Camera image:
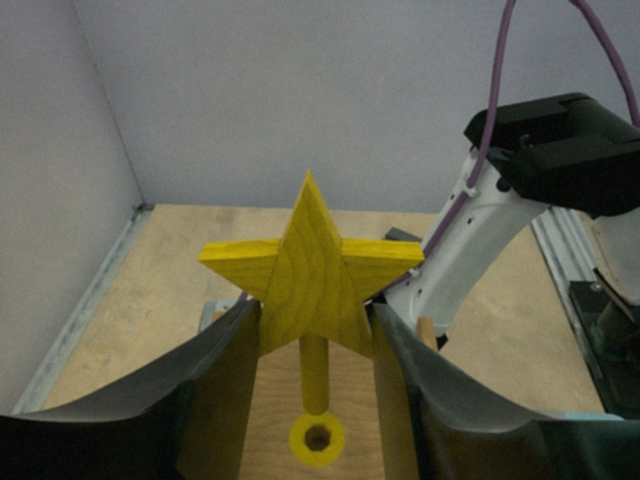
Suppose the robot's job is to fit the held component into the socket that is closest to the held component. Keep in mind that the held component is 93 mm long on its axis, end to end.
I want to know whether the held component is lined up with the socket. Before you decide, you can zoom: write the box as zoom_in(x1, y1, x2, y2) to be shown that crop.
zoom_in(240, 320, 400, 480)
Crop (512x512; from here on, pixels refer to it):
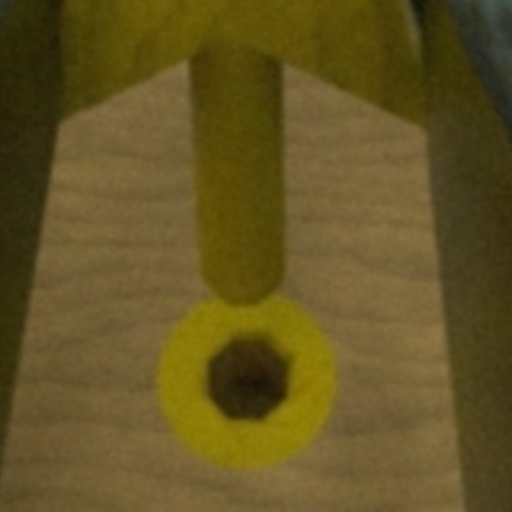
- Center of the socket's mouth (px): (246,375)
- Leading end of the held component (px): (244,281)
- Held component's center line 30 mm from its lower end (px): (236,84)
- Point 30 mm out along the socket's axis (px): (241,267)
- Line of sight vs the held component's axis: 42°
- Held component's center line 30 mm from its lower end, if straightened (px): (237,142)
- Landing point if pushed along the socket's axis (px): (249,395)

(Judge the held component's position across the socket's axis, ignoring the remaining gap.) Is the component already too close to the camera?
Yes

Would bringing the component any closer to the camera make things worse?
Yes

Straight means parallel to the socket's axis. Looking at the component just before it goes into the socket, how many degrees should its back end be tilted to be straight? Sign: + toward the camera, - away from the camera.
+15°

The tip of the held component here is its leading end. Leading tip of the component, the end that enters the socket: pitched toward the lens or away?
Toward the lens
